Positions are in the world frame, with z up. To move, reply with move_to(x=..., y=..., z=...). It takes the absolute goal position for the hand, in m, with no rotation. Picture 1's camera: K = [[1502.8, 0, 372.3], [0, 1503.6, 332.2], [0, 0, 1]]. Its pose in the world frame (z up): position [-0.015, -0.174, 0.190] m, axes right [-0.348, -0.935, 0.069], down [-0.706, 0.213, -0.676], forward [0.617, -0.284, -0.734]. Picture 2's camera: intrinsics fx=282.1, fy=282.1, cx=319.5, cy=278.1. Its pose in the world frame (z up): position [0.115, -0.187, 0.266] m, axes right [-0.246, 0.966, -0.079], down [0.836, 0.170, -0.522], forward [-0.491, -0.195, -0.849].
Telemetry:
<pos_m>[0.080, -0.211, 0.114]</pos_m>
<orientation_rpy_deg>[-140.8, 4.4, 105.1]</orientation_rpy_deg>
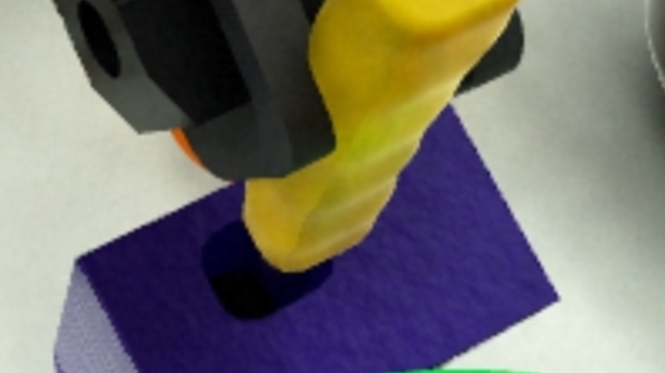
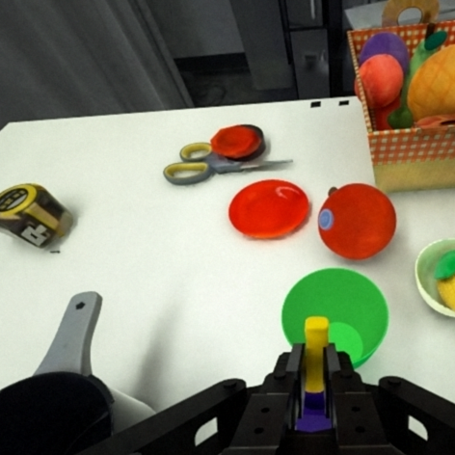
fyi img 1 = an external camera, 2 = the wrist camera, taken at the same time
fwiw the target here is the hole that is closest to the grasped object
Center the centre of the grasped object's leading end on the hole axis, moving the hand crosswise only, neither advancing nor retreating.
move_to(x=0.080, y=-0.210, z=0.114)

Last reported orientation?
[-140.8, 4.4, 105.1]

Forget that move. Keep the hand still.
move_to(x=0.080, y=-0.211, z=0.114)
